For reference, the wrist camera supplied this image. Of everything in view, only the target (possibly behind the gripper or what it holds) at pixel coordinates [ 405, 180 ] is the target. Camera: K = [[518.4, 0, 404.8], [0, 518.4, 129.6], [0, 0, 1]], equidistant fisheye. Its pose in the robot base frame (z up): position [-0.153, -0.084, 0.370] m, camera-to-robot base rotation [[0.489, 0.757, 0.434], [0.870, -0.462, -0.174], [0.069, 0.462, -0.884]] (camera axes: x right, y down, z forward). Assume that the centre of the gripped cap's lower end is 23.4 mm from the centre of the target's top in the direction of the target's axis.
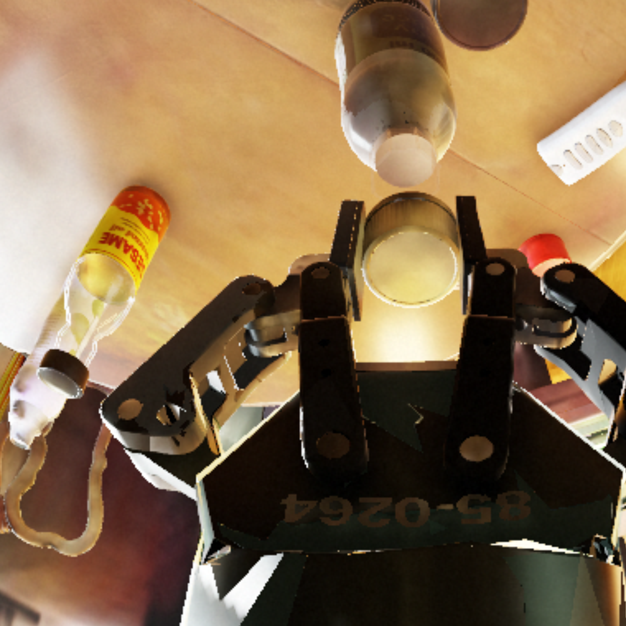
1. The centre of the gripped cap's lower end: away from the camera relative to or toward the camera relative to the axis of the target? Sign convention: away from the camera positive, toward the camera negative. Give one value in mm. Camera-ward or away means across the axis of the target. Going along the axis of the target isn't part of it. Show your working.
Leading end at (410, 234), target at (405, 180)
Gap along the axis ≈ 23.4 mm
Pushed straight on, it lands at (406, 195)
Its miss has a component of 15.8 px away from the camera
Scale that way ≈ 2.19 px/mm
Offset = 15.8 / 2.19 = 7.2 mm
Answer: +7.2

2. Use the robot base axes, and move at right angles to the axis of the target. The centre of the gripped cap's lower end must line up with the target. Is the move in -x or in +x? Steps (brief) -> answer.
Move right ≈ 0.5 mm, along [0.40, 0.92, 0.00]
Move away from the camera ≈ -7.2 mm, along [0.92, -0.40, 0.00]
x: 0.5 × 0.4 + -7.2 × 0.92 = -6.4 mm
Answer: -x

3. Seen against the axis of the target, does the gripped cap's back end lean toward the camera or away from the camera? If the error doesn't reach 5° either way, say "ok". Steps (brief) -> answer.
Leading end at (410, 234)
20 mm back along its center line: (412, 268)
If it were straight, that would be at (415, 274)
The difference has a component of 5.6 px toward the camera
At about 2.3 px/mm, that's 5.6 / 2.3 = 2.4 mm
Its back end leans asin(2.4 / 20) = 7° that way, so its leading end points away from the camera
Answer: Toward

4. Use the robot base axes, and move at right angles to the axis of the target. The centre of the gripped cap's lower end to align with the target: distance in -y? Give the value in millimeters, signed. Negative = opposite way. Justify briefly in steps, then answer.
Move right ≈ 0.5 mm, along [0.40, 0.92, 0.00]
Move away from the camera ≈ -7.2 mm, along [0.92, -0.40, 0.00]
y: 0.5 × 0.92 + -7.2 × -0.4 = 3.3 mm
Answer: -3.3

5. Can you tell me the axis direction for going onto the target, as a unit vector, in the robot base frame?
[0.00, 0.00, -1.00]

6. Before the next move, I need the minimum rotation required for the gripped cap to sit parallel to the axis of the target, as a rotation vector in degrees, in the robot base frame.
[0, 7, 0]

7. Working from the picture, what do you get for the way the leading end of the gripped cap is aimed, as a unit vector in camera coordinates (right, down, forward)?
[-0.01, -0.36, 0.93]

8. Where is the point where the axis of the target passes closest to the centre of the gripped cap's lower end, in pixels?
(410, 217)
